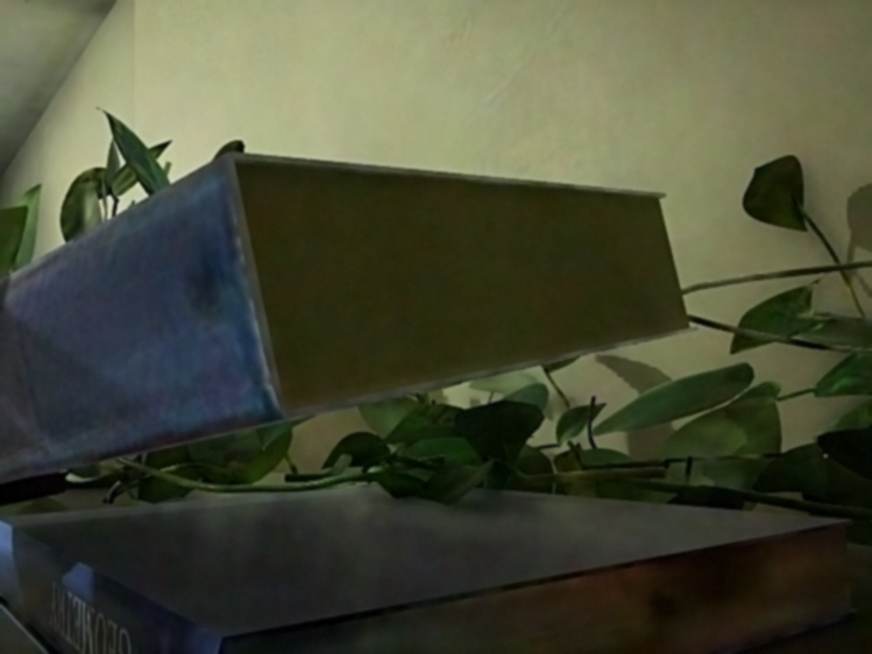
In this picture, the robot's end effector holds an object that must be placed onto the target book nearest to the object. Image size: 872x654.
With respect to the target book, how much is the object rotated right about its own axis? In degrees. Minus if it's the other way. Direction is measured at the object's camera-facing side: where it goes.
16

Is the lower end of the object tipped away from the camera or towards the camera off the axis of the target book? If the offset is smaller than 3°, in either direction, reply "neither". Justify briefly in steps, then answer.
If it were straight, the object would be seen about 90° from end-on
It's seen about 90° from end-on
Its tail end leans 90 - 90 = 0°
So: neither

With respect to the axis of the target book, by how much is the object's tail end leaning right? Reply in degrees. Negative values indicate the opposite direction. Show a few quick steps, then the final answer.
Lower end at [283, 421]
50 mm back along its center line: [255, 285]
If it were straight, that would be at [281, 282]
The difference has a component of 25.8 px left
At about 2.81 px/mm, that's 25.8 / 2.81 = 9.2 mm
Its tail end leans asin(9.2 / 50) = 11° that way, so its lower end points right
So: -11

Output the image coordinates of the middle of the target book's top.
[363, 519]

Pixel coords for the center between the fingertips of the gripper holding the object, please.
[52, 399]

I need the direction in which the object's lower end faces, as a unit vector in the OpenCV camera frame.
[0.22, 0.97, -0.07]

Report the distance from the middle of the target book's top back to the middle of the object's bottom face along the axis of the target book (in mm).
35.6 mm

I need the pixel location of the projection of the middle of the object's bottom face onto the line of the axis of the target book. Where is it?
[360, 419]

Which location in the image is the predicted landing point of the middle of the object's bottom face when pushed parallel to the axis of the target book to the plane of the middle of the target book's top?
[285, 523]
